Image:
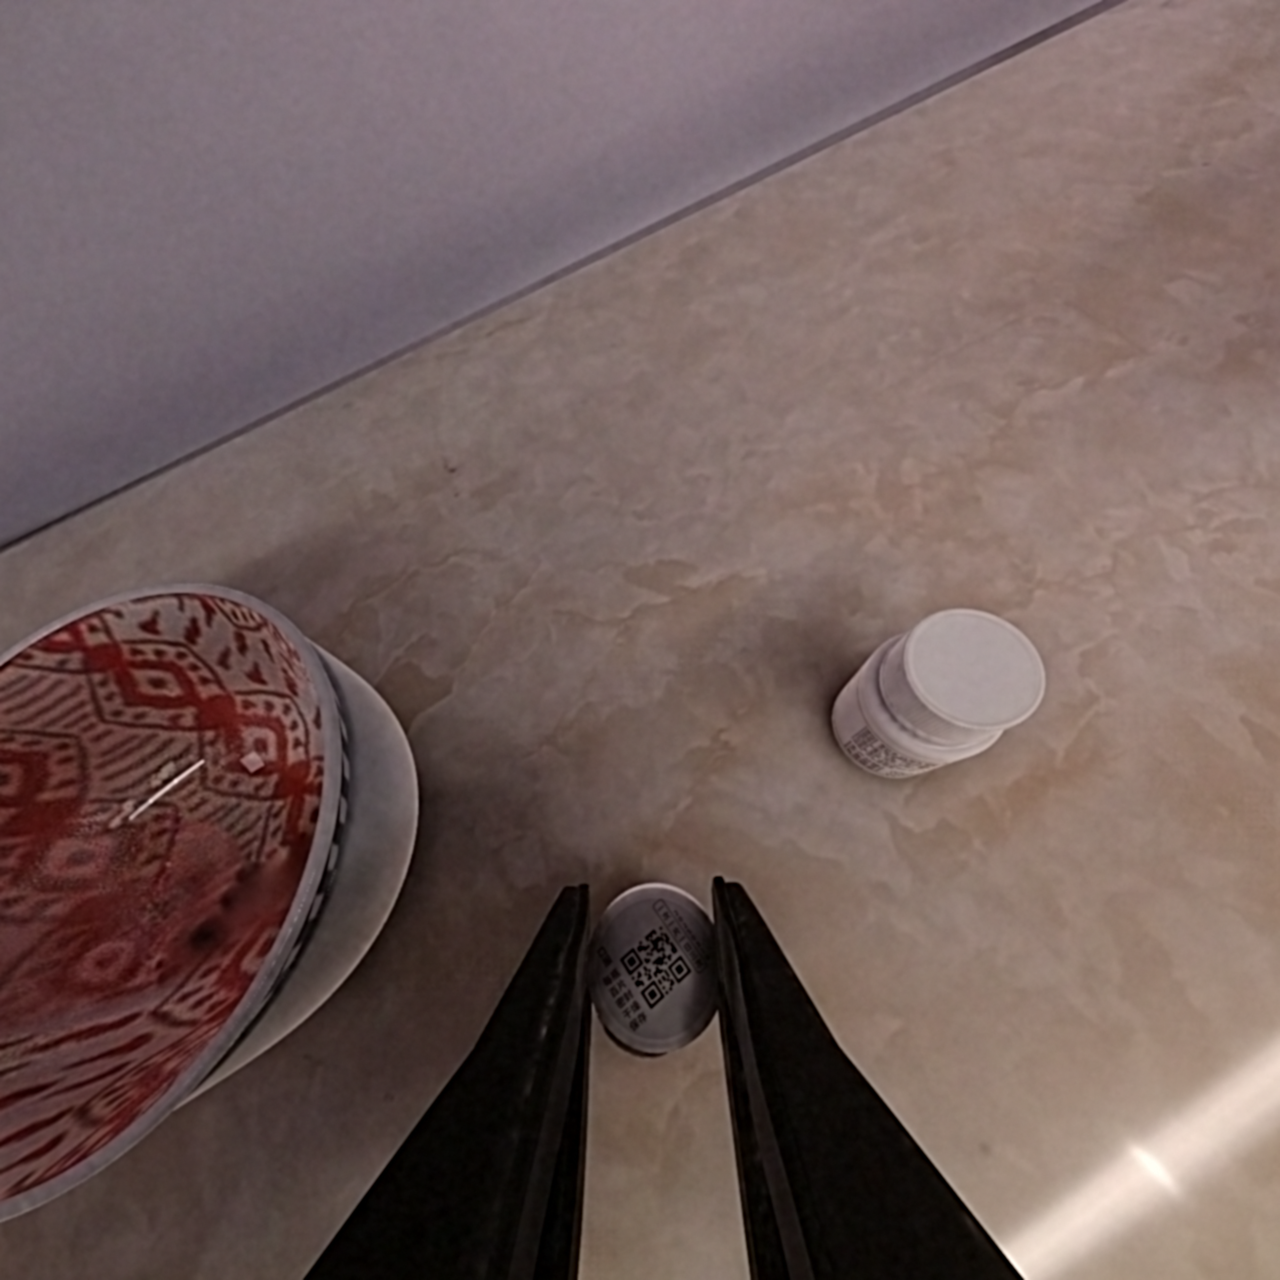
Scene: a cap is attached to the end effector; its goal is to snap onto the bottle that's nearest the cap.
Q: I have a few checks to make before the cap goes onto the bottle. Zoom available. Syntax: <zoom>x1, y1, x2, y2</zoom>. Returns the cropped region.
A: <zoom>440, 720, 820, 1100</zoom>
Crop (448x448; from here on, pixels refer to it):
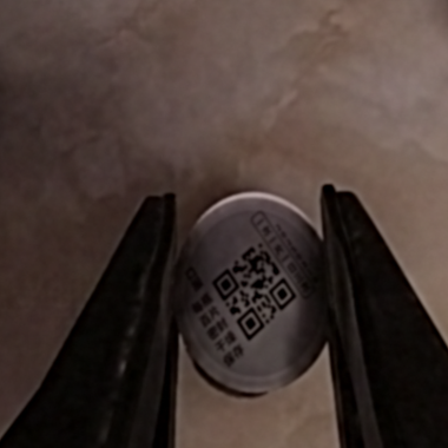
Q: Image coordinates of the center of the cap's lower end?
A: (255, 278)
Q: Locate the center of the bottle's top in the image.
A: (241, 321)
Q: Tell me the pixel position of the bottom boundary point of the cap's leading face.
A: (256, 375)
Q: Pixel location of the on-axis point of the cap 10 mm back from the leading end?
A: (254, 287)
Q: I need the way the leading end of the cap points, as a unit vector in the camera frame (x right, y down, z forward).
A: [0.04, 0.44, 0.90]
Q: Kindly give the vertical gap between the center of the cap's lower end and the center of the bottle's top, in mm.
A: 6.9
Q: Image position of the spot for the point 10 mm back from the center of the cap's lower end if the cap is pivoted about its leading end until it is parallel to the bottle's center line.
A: (248, 292)
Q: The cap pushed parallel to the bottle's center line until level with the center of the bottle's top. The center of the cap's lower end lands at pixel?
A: (259, 270)
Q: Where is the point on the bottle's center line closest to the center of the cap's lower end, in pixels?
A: (236, 333)
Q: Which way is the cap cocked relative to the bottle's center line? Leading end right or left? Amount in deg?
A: 5° left
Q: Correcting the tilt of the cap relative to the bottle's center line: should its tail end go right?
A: no
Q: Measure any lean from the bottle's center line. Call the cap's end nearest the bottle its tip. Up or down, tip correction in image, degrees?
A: Up 4°
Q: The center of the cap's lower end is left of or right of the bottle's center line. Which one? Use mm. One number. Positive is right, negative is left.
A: +3.2
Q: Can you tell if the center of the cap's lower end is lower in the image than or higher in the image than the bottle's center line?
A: higher
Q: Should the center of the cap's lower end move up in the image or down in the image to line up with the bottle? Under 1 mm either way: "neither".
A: down
